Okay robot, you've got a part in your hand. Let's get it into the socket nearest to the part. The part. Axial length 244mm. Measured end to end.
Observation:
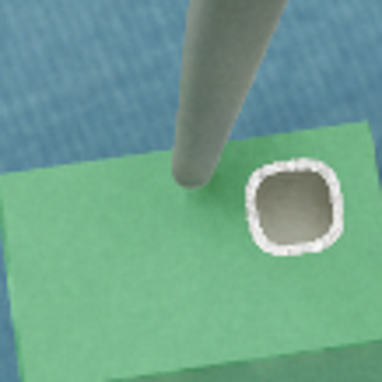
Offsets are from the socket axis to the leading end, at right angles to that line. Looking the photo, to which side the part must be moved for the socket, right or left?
Right
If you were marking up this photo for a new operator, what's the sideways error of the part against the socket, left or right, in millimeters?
Left, 8 mm
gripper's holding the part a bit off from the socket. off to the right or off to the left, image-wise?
to the left
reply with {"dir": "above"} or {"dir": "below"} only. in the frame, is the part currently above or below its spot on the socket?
{"dir": "above"}
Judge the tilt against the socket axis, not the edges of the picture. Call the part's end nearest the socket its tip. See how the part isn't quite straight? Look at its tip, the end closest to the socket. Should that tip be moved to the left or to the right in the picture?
Right
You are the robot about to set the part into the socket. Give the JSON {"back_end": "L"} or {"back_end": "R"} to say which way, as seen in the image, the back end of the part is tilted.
{"back_end": "R"}
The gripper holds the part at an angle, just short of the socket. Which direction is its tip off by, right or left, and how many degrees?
Left, 4.6 degrees
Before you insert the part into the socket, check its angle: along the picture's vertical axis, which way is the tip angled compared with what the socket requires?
Up
